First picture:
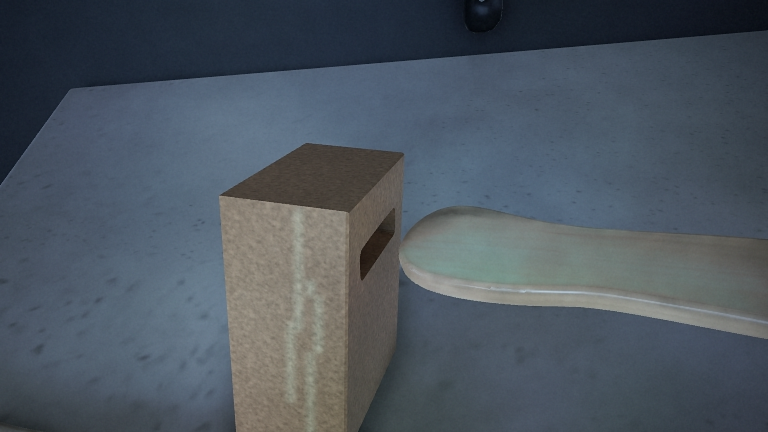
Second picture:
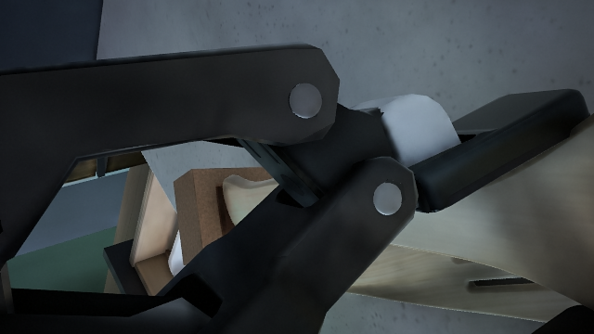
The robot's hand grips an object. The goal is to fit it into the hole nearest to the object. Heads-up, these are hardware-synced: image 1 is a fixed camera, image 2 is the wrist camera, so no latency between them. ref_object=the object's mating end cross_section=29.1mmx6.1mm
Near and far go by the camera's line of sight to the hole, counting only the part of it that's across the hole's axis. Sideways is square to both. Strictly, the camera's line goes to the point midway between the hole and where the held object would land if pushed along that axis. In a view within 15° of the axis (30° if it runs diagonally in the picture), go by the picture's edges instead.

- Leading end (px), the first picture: [408, 239]
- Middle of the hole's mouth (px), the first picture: [379, 240]
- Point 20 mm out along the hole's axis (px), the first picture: [461, 252]
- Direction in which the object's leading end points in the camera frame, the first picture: [-0.87, -0.07, 0.49]
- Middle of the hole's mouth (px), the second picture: [225, 210]
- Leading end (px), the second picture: [230, 202]
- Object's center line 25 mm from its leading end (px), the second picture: [246, 204]
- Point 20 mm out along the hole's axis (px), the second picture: [242, 202]
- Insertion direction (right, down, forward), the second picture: [-0.52, 0.26, 0.81]
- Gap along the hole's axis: 6 mm
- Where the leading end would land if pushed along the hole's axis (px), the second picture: [224, 205]
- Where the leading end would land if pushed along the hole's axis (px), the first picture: [382, 236]
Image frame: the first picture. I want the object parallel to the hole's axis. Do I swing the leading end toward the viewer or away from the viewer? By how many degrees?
16° toward
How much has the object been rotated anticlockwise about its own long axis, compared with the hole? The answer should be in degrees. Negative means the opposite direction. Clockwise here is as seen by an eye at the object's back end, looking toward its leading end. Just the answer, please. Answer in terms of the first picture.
15
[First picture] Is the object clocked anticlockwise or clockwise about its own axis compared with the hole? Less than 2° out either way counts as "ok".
Anticlockwise
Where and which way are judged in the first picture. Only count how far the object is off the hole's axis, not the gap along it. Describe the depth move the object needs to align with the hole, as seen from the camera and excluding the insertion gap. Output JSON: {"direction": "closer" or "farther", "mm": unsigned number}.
{"direction": "closer", "mm": 3}
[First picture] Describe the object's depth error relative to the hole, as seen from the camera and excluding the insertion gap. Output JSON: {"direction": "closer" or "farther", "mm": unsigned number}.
{"direction": "farther", "mm": 3}
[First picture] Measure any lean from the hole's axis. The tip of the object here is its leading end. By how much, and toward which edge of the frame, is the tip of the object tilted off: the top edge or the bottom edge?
2° toward the bottom edge
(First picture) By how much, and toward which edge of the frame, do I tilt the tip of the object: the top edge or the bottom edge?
2° toward the top edge
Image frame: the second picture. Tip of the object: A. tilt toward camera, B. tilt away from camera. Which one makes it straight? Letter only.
A
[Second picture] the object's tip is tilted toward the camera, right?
no
